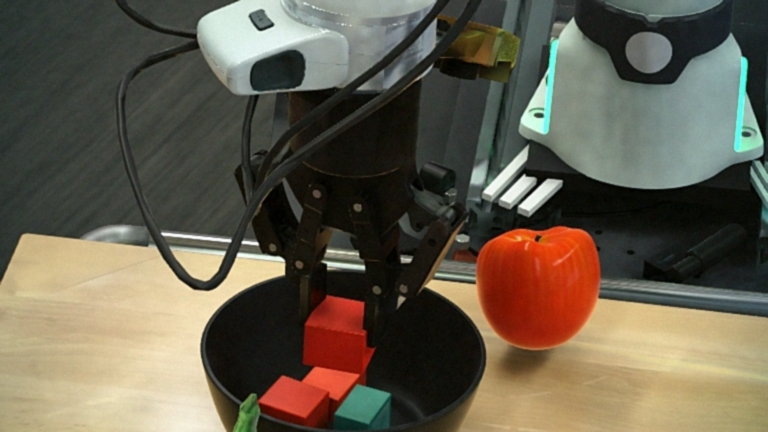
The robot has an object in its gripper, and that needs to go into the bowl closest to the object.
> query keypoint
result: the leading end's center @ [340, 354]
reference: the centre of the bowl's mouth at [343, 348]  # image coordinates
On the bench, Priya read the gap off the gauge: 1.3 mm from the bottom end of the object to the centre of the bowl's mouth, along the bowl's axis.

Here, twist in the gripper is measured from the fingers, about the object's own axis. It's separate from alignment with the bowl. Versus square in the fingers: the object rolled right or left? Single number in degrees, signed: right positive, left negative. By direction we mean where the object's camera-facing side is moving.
12
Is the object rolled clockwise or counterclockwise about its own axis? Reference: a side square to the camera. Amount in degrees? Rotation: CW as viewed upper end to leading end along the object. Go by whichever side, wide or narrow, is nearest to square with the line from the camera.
Clockwise, 13°
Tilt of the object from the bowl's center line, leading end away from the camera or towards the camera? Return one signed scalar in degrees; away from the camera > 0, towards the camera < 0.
-4
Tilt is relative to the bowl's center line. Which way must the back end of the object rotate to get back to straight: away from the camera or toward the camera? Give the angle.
Toward the camera, 4°
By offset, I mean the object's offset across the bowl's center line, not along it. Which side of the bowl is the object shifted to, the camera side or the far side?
The camera side, 9 mm.
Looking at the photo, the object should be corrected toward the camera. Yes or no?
No
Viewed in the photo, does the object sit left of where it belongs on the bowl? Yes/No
Yes
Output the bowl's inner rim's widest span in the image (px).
275 px
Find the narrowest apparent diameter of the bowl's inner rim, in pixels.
158 px
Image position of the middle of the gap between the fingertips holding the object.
[341, 334]
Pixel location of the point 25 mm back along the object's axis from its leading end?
[342, 318]
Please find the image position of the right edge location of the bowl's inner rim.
[481, 354]
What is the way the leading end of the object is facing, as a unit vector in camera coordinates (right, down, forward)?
[-0.05, 0.87, 0.49]
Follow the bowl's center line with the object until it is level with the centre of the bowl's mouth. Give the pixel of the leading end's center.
[340, 356]
